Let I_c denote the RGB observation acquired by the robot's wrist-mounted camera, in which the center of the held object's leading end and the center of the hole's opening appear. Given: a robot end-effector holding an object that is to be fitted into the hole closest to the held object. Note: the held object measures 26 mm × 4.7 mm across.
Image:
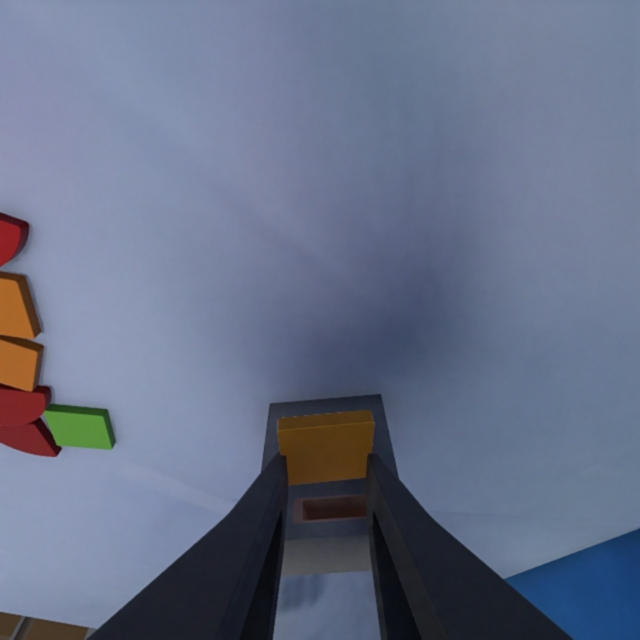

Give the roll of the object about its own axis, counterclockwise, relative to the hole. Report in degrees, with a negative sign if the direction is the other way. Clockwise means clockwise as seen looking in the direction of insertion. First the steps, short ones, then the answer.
Across its leading end, its midline runs from (284, 479) to (367, 470)
Matched to the hole, that would run from (284, 476) to (368, 473)
So it's rolled about 4° counterclockwise
So: 4
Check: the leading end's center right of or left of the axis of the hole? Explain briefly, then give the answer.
Leading end at (326, 474), hole at (343, 507)
Gap along the axis ≈ 21.3 mm
Pushed straight in, it lands at (332, 509)
Its miss has a component of 10.8 px left
Scale that way ≈ 2.89 px/mm
Offset = 10.8 / 2.89 = 3.7 mm
So: left
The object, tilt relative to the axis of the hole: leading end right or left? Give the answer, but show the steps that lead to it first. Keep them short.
Leading end at (326, 474)
20 mm back along its center line: (325, 433)
If it were straight, that would be at (320, 434)
The difference has a component of 5.9 px right
At about 3.6 px/mm, that's 5.9 / 3.6 = 1.6 mm
Its rear end leans asin(1.6 / 20) = 5° that way, so its leading end points left
So: left
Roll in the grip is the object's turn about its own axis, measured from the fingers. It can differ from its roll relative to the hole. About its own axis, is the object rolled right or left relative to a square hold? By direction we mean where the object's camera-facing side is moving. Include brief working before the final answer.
Across its leading end, its midline runs from (284, 479) to (367, 470)
Square in the fingers, that would run from (285, 474) to (368, 474)
So it's rolled about 6° right
So: right
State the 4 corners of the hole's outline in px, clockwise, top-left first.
(302, 500), (382, 494), (385, 514), (302, 520)
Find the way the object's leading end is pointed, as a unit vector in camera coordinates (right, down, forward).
[0.02, 0.82, 0.57]
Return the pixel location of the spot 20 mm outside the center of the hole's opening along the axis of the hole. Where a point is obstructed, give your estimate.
(338, 475)
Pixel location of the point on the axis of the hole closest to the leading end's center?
(338, 472)
